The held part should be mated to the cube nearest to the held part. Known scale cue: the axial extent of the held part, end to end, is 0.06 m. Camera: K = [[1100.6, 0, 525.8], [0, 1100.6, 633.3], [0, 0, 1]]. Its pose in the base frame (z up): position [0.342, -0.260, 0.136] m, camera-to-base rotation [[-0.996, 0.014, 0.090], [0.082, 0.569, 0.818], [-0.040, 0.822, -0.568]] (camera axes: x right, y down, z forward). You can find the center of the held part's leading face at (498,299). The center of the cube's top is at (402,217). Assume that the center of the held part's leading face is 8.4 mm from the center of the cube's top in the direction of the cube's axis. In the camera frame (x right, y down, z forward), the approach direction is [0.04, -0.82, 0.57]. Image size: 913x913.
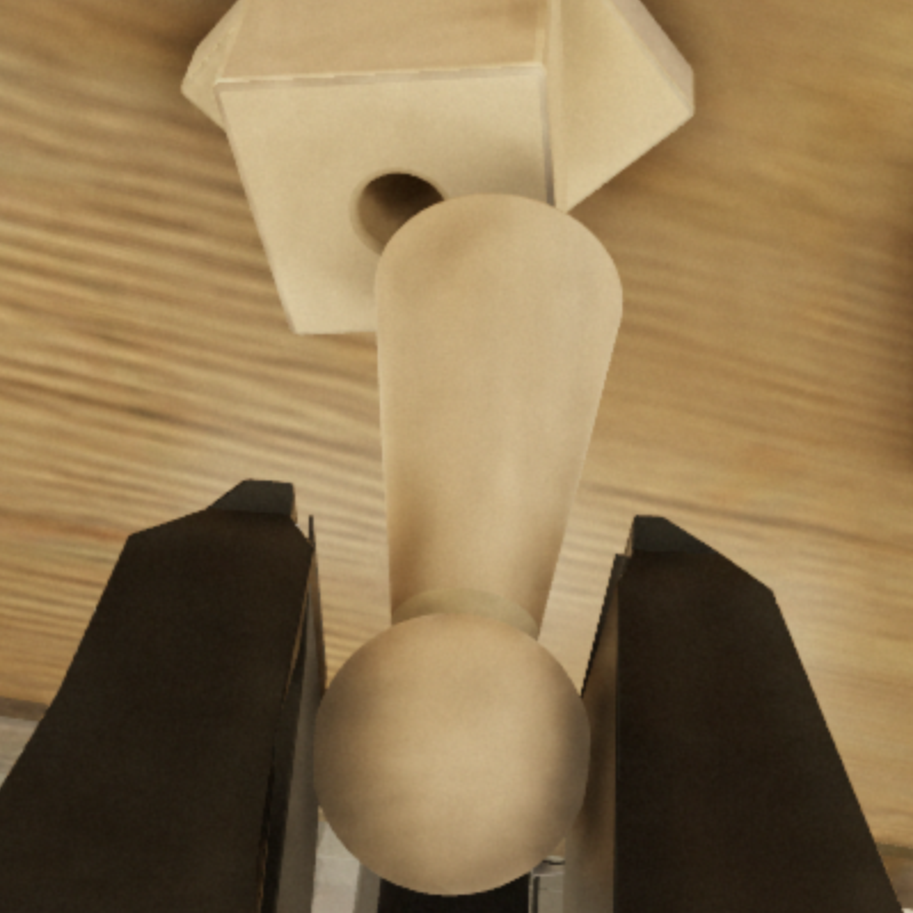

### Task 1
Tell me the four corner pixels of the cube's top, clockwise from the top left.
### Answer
(206,83), (546,62), (564,327), (289,338)
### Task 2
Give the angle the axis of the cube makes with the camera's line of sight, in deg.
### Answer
35.6 deg
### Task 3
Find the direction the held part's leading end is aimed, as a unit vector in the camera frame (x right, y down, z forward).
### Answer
[0.05, -0.83, 0.55]
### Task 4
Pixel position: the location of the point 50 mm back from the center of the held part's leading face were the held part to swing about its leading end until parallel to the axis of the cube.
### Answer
(461,745)
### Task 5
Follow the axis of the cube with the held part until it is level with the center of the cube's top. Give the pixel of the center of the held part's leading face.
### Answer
(503,246)
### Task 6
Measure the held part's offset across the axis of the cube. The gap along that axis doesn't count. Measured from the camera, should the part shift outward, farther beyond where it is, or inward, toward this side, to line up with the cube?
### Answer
Inward
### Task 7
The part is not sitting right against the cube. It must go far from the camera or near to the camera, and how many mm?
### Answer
Near to the camera, by 2 mm.
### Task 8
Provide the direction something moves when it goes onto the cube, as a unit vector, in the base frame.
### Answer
[0.00, 0.00, -1.00]
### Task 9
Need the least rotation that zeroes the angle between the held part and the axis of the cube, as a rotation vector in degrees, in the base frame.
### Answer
[1, -1, 0]
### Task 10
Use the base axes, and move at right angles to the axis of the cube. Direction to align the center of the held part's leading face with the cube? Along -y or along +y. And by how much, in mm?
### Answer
-y, 4 mm
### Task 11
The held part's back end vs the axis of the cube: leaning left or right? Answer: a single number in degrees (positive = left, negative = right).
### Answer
0.7
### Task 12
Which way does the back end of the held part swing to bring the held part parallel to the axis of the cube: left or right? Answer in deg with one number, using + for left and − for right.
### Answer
-0.7
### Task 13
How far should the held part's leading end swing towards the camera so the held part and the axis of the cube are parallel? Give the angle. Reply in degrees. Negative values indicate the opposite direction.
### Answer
-1.1
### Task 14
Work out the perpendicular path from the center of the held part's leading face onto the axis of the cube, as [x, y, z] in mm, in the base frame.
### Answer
[9.8, -4.0, 0.0]
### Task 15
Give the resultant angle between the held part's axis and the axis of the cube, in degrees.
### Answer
1.3 deg
